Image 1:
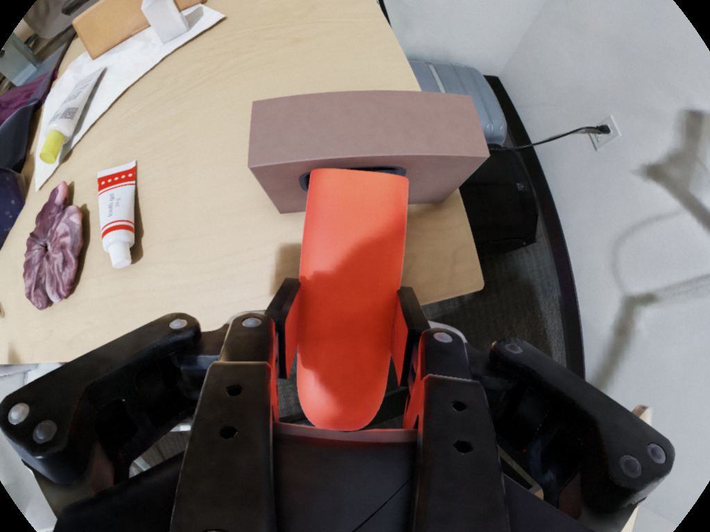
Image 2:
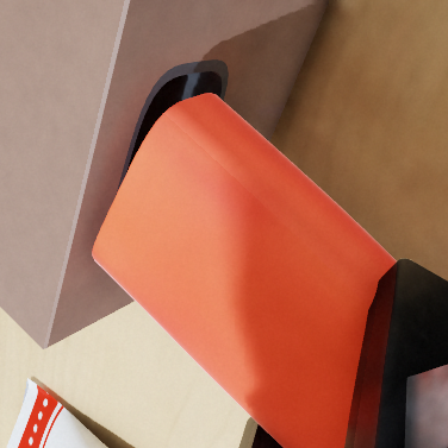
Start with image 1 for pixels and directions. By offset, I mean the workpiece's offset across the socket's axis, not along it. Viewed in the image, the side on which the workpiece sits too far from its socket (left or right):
Right
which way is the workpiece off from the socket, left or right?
right
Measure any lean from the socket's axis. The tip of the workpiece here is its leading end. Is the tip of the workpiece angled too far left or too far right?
Too far right
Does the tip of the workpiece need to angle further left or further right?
Further left
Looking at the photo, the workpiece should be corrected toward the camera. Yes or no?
No
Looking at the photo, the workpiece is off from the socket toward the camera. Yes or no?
Yes
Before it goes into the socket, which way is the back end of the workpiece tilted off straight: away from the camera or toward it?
The back end is tilted 4° away from the camera.
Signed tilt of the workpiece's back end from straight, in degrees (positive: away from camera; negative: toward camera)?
+4°
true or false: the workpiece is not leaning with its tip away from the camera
true
